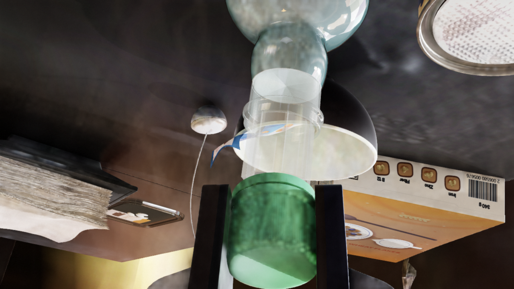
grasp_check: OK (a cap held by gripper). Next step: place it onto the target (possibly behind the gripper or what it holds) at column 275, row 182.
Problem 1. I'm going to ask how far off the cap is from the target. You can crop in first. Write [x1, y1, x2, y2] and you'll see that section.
[190, 99, 380, 289]
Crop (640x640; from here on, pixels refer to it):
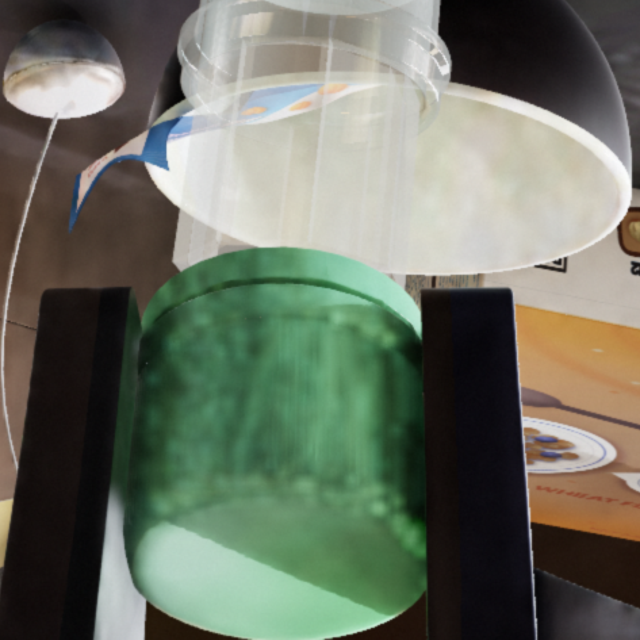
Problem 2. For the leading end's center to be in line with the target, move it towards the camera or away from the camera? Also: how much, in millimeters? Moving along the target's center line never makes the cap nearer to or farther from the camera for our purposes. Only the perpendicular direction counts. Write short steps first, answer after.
Leading end at x=282, y=337, target at x=288, y=279
Gap along the axis ≈ 5.1 mm
Pushed straight on, it lands at x=289, y=281
Its miss has a component of 1.8 px away from the camera
Scale that way ≈ 3.71 px/mm
Offset = 1.8 / 3.71 = 0.5 mm
So: Towards, 0.5 mm
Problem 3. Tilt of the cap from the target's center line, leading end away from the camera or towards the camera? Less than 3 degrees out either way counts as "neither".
Away
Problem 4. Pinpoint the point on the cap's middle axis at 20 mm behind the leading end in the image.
x=278, y=542
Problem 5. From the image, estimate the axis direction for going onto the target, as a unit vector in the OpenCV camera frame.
[0.12, -0.91, 0.39]
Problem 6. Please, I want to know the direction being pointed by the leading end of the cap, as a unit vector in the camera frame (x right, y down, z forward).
[0.04, -0.72, 0.69]
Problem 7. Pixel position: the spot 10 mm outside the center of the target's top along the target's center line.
x=276, y=389
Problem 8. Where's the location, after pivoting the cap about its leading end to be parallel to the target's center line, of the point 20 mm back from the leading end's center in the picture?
x=256, y=570
